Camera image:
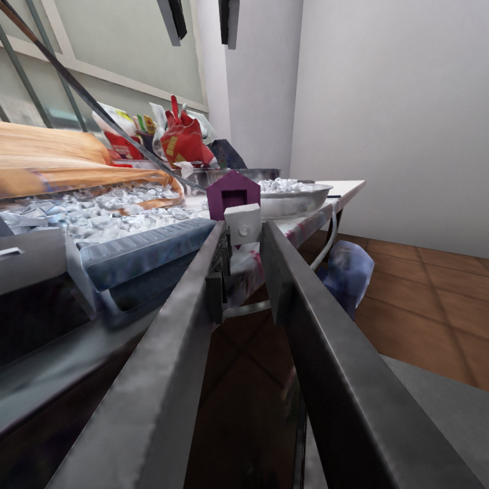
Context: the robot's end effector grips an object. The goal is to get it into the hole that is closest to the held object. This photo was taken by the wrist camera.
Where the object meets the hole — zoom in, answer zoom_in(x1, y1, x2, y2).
zoom_in(180, 160, 280, 260)
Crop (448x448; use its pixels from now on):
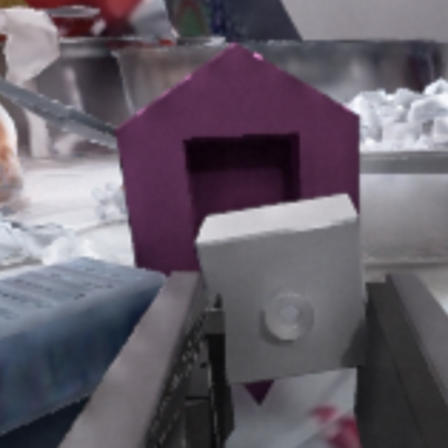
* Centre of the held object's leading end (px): (287, 272)
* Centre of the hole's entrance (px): (245, 195)
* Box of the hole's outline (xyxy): [182, 132, 302, 255]
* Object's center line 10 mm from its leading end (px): (288, 298)
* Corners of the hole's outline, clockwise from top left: (182, 138), (299, 132), (302, 246), (195, 255)
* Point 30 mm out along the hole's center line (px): (263, 231)
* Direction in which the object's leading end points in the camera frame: [-0.02, -0.46, 0.89]
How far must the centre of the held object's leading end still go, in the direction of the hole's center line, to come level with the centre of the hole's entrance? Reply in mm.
Unclear when looking along the axis: probably 29 to 42 mm. A side view would help.
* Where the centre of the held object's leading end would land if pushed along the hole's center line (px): (259, 218)
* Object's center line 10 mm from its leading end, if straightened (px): (299, 295)
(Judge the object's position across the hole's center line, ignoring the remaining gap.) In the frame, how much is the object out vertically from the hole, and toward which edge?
4 mm, toward the bottom edge
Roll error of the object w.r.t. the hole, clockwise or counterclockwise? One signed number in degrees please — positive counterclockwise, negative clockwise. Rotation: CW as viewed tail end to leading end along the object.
+7
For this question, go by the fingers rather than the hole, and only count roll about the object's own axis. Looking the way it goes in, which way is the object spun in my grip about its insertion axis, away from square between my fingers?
Counterclockwise
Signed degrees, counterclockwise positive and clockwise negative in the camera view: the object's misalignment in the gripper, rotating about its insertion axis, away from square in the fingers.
10°
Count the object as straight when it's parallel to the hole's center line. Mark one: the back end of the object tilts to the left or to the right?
left
